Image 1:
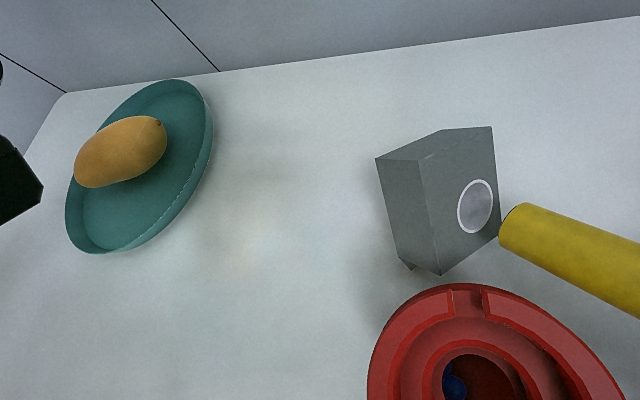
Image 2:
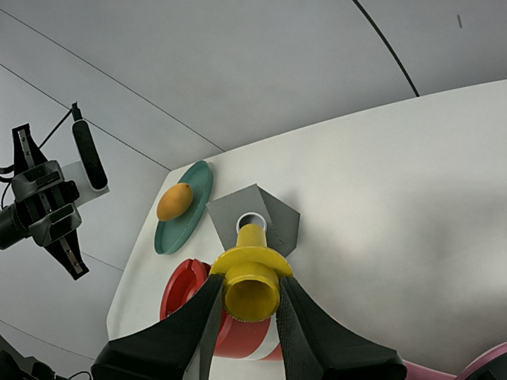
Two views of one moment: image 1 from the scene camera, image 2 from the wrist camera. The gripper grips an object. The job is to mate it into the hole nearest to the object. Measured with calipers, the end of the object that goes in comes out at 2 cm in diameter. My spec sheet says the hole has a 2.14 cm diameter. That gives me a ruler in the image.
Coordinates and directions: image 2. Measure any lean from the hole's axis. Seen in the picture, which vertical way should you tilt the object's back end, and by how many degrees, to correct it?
Up, 12.7°
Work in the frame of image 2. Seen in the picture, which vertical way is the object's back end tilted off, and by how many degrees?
Down, 12.7°
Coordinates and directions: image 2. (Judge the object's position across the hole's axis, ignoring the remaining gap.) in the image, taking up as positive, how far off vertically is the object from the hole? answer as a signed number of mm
-4.4 mm
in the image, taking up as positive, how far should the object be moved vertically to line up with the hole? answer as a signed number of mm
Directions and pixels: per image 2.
+4.4 mm
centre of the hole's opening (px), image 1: [475, 206]
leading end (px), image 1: [514, 224]
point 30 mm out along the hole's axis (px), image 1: [554, 221]
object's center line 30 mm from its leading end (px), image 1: [609, 267]
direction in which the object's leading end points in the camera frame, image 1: [-0.43, -0.37, 0.82]
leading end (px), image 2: [251, 236]
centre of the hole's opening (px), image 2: [251, 227]
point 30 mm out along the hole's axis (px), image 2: [251, 233]
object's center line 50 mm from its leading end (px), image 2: [251, 270]
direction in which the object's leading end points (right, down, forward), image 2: [0.00, -0.19, 0.98]
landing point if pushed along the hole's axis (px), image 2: [251, 233]
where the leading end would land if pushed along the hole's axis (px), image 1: [474, 216]
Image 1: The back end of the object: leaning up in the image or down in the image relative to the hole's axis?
down
